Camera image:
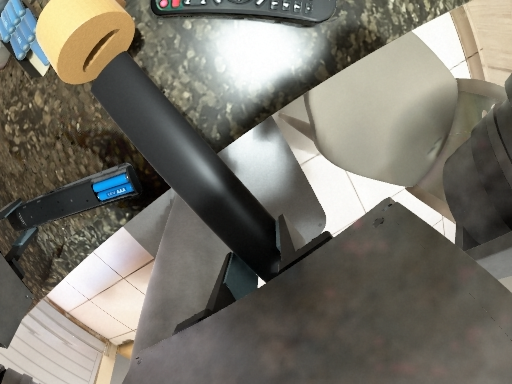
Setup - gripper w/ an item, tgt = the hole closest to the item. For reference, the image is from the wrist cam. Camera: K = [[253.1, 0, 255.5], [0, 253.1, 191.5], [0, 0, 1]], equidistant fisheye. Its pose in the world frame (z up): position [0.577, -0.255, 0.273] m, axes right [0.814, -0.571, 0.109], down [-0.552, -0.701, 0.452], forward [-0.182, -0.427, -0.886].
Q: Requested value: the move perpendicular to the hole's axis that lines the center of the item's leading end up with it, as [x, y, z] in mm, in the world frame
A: [5.8, 0.8, 0.8]

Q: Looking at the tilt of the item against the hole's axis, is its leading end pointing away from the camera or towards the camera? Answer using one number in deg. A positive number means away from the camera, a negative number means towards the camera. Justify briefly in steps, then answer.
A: Leading end at (104, 71)
50 mm back along its center line: (147, 122)
If it were straight, that would be at (145, 121)
The difference has a component of 1.9 px away from the camera
At about 0.51 px/mm, that's 1.9 / 0.51 = 3.7 mm
Its back end leans asin(3.7 / 50) = 4° that way, so its leading end points towards the camera
Answer: -4

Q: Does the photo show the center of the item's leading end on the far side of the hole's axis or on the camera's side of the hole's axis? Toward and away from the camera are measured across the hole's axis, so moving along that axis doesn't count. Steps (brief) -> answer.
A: Leading end at (104, 71), hole at (97, 49)
Gap along the axis ≈ 17.9 mm
Pushed straight in, it lands at (93, 56)
Its miss has a component of 2.3 px away from the camera
Scale that way ≈ 0.81 px/mm
Offset = 2.3 / 0.81 = 2.8 mm
Answer: far side

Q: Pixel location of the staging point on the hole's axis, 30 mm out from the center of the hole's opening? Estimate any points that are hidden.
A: (118, 75)

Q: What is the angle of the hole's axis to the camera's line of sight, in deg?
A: 51°

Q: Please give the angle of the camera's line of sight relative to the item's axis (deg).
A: 60°

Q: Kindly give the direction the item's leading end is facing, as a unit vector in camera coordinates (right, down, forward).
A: [-0.64, -0.73, -0.23]

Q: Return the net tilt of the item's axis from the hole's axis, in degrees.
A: 4°
